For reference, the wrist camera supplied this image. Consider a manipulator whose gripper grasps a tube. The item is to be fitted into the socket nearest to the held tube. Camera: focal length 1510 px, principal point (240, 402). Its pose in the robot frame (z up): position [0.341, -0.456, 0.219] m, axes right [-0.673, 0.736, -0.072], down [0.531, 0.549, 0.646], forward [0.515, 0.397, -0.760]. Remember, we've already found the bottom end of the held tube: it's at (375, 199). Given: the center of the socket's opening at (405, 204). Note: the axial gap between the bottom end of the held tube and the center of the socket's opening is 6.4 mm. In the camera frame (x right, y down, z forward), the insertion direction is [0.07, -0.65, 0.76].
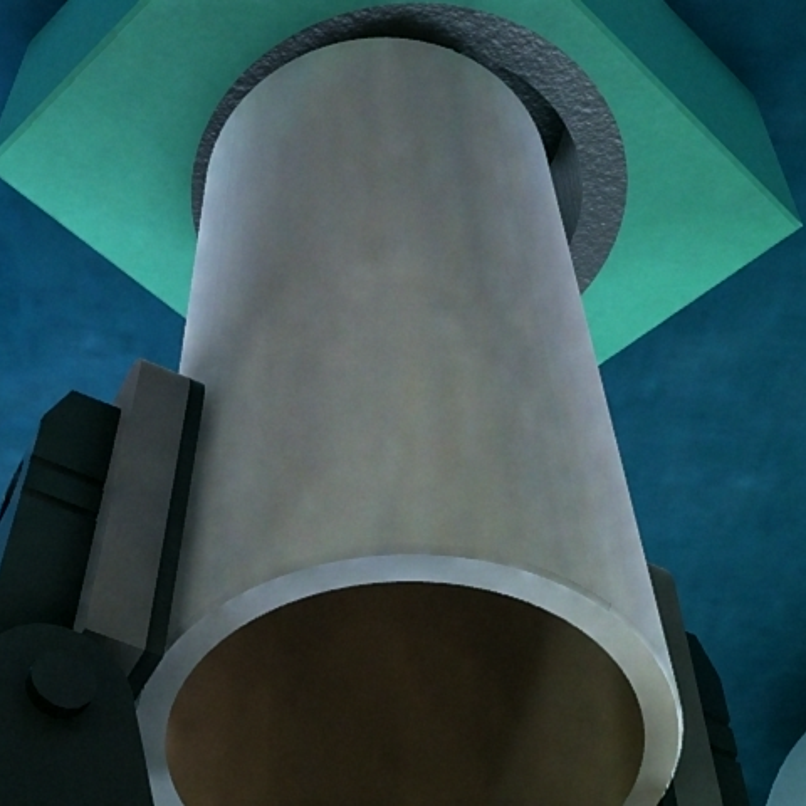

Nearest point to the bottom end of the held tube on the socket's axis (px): (406, 229)
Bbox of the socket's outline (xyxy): [233, 45, 581, 340]
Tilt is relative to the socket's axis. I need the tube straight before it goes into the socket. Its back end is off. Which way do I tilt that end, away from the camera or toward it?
Away from the camera.
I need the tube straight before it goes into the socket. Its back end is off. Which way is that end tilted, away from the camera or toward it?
Toward the camera.
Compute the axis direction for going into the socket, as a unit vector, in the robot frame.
[0.00, 0.00, -1.00]
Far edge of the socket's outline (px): (405, 341)
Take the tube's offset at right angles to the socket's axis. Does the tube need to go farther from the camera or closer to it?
Farther from the camera, by 5.0 mm.
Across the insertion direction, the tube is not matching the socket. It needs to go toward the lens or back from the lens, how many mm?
Back from the lens, 5.0 mm.
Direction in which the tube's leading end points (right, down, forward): [0.05, -0.59, 0.80]
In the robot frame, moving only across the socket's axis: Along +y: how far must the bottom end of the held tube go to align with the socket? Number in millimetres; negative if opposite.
6.5
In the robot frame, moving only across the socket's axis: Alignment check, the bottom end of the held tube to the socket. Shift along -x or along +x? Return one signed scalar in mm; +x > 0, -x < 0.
0.4
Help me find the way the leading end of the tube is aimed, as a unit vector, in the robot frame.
[0.07, 0.03, -1.00]
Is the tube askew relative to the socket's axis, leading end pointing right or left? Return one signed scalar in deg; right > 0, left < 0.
-2
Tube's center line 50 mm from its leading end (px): (386, 422)
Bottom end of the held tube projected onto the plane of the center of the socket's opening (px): (375, 174)
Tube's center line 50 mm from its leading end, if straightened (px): (373, 445)
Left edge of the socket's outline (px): (232, 207)
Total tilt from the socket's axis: 4°
